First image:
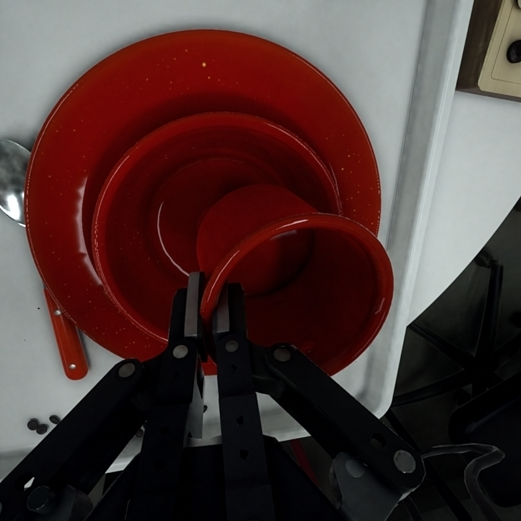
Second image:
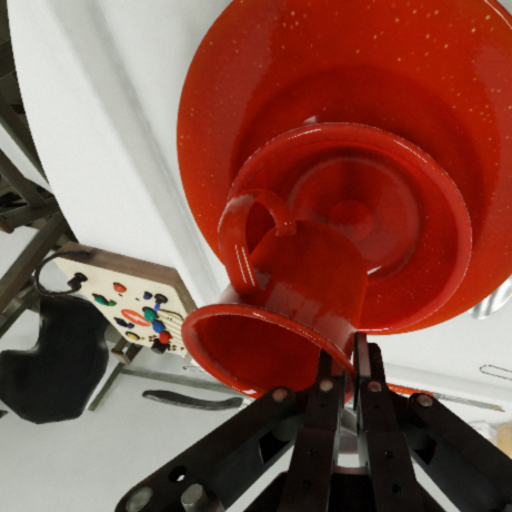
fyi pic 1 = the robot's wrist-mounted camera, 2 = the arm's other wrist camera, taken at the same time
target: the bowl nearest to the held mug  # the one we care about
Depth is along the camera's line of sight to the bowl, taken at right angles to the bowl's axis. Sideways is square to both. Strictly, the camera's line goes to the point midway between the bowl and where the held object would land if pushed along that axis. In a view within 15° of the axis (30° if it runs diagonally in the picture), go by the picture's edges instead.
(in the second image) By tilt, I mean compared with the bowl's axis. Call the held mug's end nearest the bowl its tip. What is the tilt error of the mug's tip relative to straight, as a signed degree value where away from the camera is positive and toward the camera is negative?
+3°

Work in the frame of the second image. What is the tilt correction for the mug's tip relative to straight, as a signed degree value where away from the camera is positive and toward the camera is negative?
-3°

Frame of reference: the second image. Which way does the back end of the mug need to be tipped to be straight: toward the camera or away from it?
The back end needs to be tipped away from the camera.

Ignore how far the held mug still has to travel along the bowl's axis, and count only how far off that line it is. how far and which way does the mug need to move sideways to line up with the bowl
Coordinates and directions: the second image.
17 mm right

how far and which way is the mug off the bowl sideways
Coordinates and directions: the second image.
17 mm left

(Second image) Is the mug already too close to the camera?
No

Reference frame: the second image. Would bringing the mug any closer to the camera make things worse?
No

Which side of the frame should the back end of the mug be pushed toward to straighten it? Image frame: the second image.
Right

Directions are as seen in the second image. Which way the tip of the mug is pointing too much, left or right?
It points too much to the right.

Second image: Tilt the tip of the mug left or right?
Left
